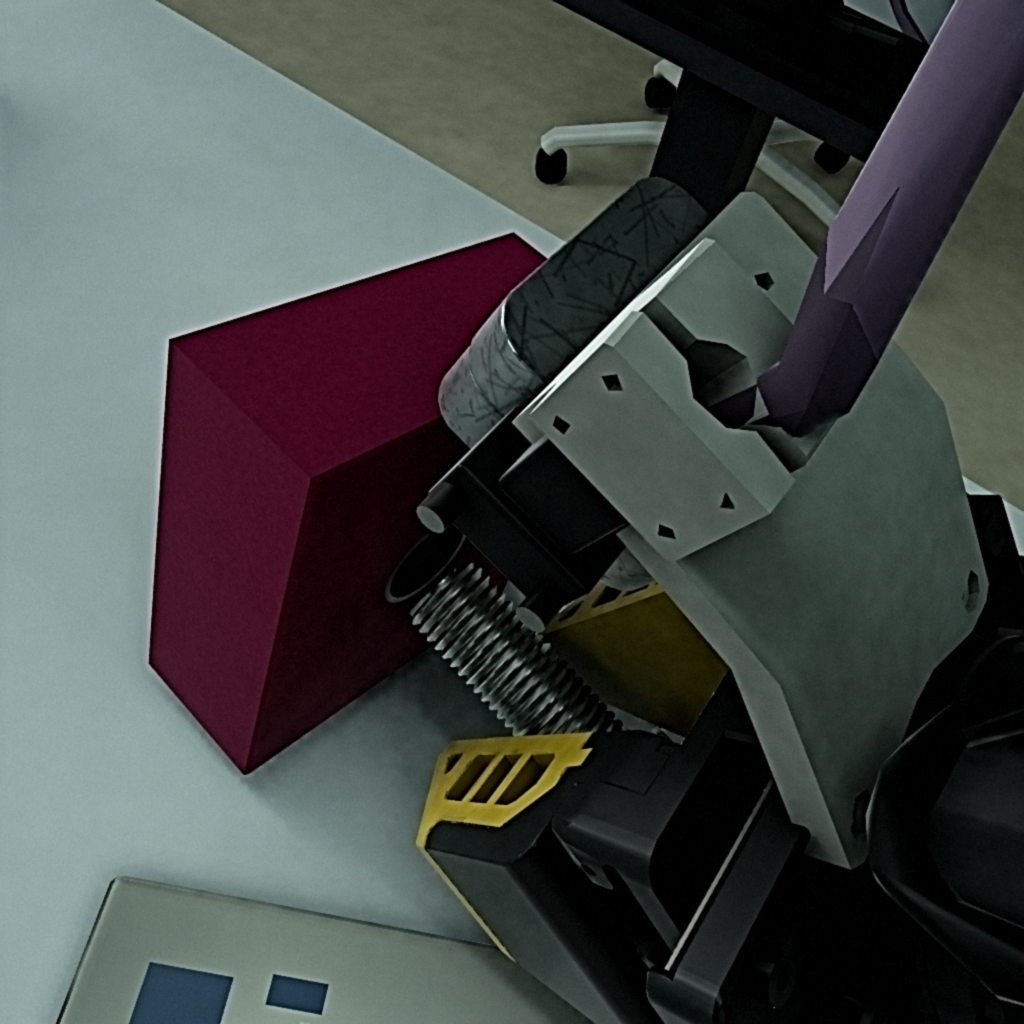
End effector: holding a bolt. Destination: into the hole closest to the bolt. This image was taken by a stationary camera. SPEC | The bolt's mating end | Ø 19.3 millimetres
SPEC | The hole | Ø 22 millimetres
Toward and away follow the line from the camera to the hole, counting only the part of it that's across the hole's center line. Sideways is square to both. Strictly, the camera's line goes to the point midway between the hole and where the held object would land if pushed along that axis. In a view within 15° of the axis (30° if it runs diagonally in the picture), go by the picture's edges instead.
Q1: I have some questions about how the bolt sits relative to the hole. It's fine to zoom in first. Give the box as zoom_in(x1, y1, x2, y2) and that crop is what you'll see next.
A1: zoom_in(360, 440, 690, 770)
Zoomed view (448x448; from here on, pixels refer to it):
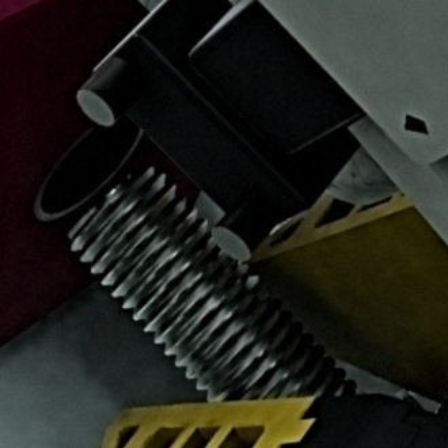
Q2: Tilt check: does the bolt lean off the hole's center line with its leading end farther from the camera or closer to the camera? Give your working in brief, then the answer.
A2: If it were straight, the bolt would be seen about 72° from end-on
It's seen about 87° from end-on
Its rear end leans 87 - 72 = 15° farther from the camera, so its leading end points closer to the camera
Answer: Closer
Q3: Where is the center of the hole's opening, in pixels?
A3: (92, 163)
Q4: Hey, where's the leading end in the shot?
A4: (107, 197)
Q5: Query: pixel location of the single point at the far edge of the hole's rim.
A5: (107, 178)
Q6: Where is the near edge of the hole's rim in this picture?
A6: (75, 146)
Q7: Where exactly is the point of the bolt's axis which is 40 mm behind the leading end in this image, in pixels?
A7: (275, 382)
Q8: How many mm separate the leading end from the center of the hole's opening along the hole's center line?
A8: 5.5 mm
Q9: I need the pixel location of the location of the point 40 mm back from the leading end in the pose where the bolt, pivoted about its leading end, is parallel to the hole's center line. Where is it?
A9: (286, 372)
